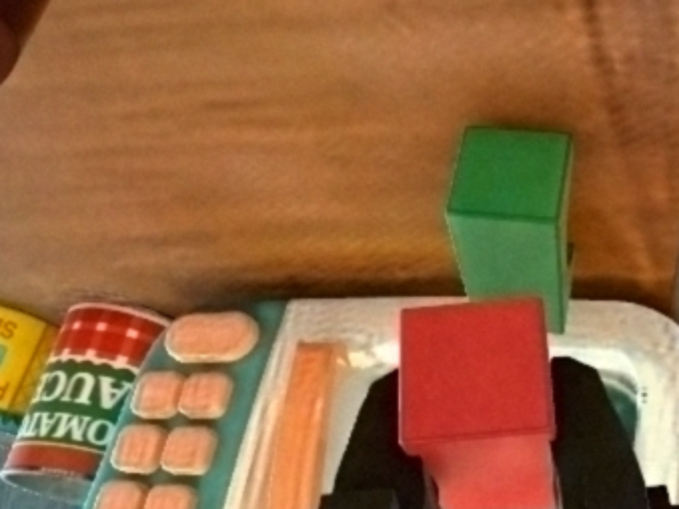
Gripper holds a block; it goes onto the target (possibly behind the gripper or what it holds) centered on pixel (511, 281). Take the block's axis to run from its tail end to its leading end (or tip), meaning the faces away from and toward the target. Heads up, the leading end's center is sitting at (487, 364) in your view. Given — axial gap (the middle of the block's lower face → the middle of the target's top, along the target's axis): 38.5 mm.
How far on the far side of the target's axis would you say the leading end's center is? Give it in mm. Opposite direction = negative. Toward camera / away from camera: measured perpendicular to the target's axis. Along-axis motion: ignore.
-25.4
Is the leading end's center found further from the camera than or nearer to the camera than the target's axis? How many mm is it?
Nearer, 25.4 mm
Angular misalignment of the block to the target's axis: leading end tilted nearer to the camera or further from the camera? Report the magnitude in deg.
Further, 2.1°
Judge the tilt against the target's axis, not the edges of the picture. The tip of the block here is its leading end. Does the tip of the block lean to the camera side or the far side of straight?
It leans to the far side, by 2.1°.
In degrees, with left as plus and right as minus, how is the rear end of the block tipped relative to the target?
-12.2°
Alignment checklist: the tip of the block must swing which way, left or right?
right
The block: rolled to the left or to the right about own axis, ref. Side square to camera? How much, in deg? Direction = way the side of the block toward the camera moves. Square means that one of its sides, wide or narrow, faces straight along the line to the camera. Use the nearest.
Left, 5.3°
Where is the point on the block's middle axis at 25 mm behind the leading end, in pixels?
(492, 463)
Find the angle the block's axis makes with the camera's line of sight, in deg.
64.0°
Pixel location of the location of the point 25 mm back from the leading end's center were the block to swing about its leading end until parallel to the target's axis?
(468, 463)
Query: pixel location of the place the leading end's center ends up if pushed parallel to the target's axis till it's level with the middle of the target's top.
(512, 230)
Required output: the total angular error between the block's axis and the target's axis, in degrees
12.4°
